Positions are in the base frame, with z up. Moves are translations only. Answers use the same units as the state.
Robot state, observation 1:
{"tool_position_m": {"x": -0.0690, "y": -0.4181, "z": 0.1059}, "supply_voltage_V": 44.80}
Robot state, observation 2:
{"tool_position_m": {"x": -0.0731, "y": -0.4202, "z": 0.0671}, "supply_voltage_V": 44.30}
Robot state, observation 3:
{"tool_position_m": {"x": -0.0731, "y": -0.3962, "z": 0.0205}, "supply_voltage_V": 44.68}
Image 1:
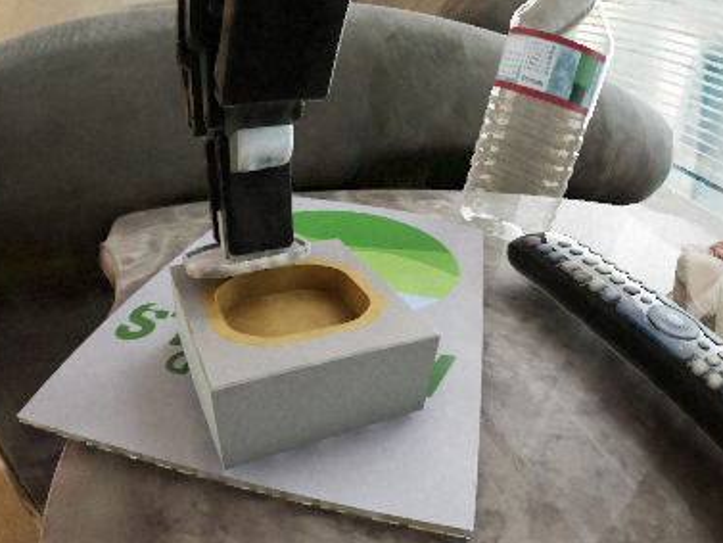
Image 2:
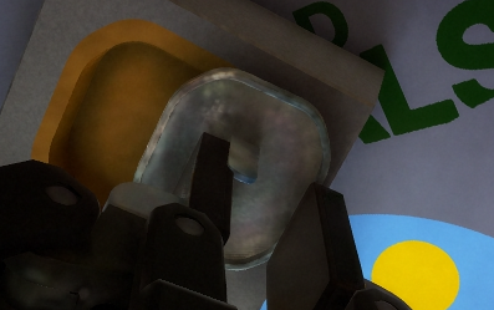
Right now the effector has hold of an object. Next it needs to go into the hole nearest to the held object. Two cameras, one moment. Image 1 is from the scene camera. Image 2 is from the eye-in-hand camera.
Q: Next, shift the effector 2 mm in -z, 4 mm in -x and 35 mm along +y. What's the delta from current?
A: {"x": -0.0040, "y": 0.0350, "z": -0.0020}

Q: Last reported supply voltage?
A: 44.68 V

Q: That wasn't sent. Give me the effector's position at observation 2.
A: {"x": -0.0731, "y": -0.4202, "z": 0.0671}

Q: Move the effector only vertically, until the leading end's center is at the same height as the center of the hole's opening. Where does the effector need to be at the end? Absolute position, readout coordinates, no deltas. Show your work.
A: Now at {"x": -0.0731, "y": -0.3962, "z": 0.0205}
Move by {"x": 0.0000, "y": 0.0000, "z": -0.0064}
x: -0.0731 + 0.0000 = -0.0731
y: -0.3962 + 0.0000 = -0.3962
z: 0.0205 - 0.0064 = 0.0141
Answer: {"x": -0.0731, "y": -0.3962, "z": 0.0141}
